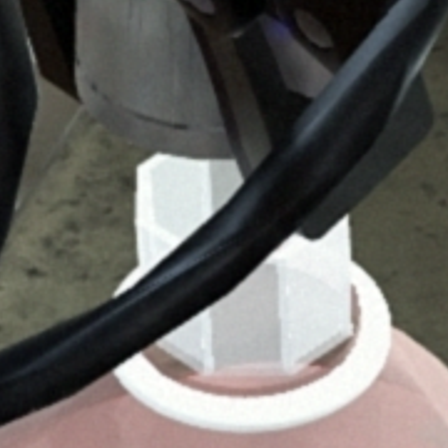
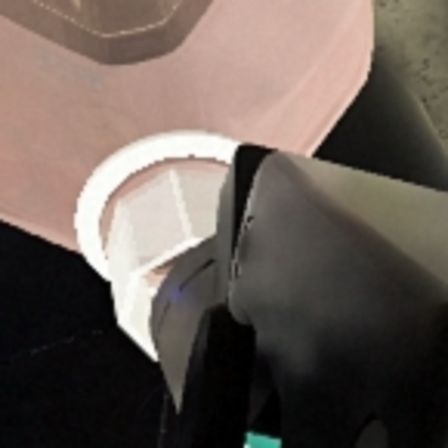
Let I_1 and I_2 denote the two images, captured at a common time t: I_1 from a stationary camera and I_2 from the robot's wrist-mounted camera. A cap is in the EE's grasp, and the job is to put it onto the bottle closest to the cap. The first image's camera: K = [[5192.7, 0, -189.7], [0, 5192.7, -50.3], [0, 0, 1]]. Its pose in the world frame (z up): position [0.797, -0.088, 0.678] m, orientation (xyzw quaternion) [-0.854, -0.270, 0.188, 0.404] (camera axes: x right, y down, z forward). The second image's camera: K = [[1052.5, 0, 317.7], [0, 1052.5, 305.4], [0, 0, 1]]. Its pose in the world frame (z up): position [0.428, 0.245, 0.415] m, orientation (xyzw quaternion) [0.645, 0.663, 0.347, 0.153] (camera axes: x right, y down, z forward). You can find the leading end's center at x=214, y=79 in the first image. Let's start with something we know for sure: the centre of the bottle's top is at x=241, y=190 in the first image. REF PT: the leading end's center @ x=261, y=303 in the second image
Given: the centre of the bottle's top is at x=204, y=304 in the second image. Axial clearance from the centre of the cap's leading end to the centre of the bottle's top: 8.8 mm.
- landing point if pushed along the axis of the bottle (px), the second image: x=249, y=263
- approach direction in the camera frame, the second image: [-0.25, -0.66, 0.71]
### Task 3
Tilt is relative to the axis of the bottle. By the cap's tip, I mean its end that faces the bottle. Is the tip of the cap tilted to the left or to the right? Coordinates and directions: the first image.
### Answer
The tip is tilted to the left.
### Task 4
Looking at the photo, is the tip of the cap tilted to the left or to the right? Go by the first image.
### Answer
To the left.
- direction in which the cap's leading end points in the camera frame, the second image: [-0.34, -0.66, 0.67]
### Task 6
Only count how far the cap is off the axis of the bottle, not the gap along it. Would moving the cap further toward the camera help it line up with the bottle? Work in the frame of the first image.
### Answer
Yes
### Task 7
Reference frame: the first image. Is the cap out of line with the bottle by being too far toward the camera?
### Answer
No
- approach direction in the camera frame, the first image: [0.10, 0.79, 0.60]
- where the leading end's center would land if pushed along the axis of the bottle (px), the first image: x=219, y=139
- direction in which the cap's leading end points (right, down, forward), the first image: [0.03, 0.83, 0.55]
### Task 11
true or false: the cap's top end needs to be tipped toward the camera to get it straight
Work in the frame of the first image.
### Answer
true
